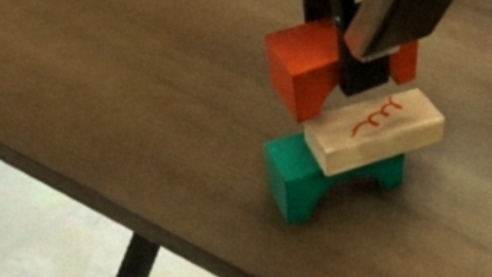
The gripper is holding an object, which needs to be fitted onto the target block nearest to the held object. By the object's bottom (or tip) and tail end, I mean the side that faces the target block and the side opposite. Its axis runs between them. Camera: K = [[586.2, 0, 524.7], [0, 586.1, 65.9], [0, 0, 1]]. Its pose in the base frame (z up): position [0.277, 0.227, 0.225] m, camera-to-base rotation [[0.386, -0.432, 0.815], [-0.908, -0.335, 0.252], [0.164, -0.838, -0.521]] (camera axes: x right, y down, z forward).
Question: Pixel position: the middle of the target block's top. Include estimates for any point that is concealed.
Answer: (376, 117)
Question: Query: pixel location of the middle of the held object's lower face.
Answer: (346, 81)
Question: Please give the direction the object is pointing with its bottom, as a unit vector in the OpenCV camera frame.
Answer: [-0.17, 0.74, 0.65]
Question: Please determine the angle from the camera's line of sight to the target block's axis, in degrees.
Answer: 52
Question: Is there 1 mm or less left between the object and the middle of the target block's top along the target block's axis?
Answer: no
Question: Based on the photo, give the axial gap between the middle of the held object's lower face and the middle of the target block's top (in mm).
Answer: 12.9
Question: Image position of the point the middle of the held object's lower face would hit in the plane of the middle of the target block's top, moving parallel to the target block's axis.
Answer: (346, 103)
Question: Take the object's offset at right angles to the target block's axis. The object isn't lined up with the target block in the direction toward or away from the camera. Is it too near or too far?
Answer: Too far
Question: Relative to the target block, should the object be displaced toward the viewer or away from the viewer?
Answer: Toward the viewer
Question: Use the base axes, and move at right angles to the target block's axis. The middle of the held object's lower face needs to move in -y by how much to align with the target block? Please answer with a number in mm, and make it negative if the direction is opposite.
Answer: 18.3
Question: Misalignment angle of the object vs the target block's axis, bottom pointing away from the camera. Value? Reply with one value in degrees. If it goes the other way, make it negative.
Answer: 9
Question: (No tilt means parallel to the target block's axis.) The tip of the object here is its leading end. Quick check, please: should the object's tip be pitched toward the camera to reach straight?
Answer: Yes
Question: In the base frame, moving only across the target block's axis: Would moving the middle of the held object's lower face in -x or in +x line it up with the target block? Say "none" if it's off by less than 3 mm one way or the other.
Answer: none
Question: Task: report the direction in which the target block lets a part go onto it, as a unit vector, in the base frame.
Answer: [0.00, 0.00, -1.00]
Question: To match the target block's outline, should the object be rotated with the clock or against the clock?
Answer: with
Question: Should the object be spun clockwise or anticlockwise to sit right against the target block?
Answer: clockwise
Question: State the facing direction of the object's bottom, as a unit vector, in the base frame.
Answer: [0.15, 0.07, -0.99]
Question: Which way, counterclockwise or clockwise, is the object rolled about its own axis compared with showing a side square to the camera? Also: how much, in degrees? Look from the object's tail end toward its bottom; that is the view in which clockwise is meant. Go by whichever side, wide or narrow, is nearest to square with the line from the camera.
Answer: 25 degrees counterclockwise
